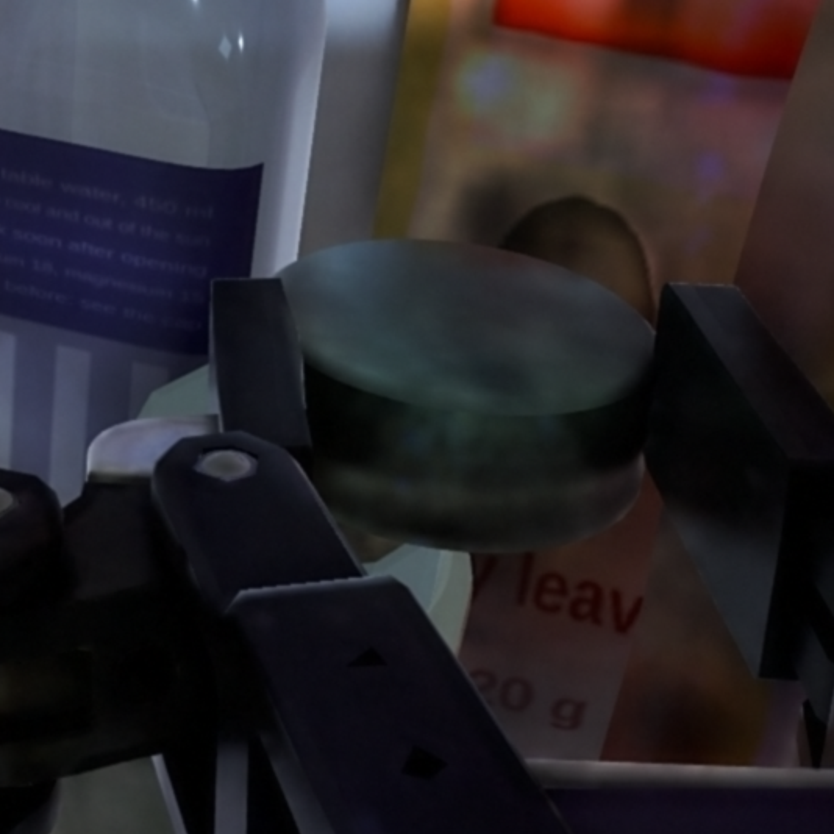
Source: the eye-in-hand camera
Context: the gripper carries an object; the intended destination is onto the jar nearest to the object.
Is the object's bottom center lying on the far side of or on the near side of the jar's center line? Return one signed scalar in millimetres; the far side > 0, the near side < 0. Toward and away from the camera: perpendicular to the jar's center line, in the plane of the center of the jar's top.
-0.5
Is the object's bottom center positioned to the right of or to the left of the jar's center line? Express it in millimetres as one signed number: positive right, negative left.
16.0
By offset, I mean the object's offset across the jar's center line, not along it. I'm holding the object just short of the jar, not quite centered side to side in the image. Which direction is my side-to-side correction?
Leftward.
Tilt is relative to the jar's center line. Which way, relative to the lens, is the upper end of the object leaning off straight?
Away from the lens
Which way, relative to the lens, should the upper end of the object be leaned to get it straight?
Toward the lens
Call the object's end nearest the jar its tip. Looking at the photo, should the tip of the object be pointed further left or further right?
It should be pointed further left.
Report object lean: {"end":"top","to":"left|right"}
{"end":"top","to":"left"}
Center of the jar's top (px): (290, 457)
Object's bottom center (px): (436, 441)
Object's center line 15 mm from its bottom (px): (452, 320)
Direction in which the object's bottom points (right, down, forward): [-0.05, 0.95, 0.32]
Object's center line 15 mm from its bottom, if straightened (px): (457, 334)
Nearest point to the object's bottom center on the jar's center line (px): (296, 412)
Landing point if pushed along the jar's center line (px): (428, 487)
